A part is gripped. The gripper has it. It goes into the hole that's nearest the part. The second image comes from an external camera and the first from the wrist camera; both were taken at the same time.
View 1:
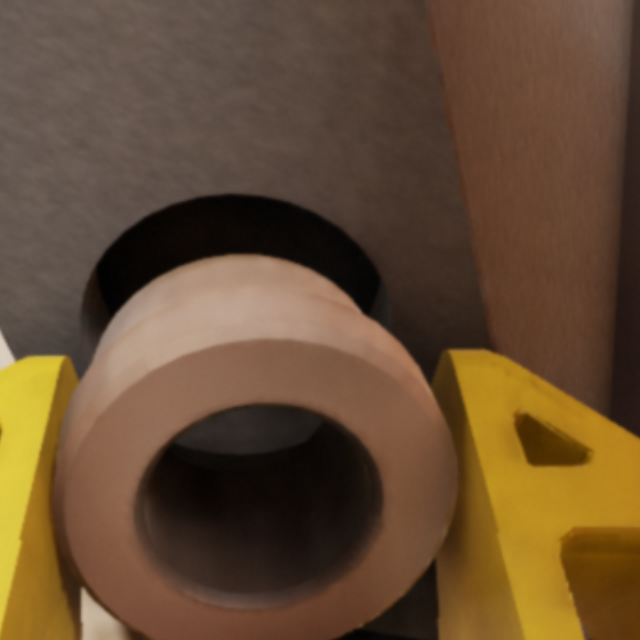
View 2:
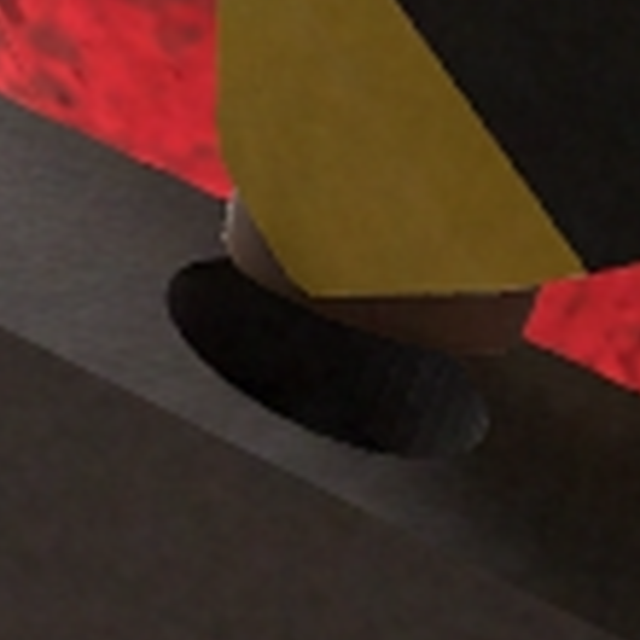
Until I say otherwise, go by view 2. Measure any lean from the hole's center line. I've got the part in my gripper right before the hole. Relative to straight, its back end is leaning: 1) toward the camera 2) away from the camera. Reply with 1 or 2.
2
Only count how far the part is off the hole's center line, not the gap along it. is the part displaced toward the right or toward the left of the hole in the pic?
toward the right
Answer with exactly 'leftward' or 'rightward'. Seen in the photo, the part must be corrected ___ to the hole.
leftward
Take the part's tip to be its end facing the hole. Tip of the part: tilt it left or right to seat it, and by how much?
Left by 5°
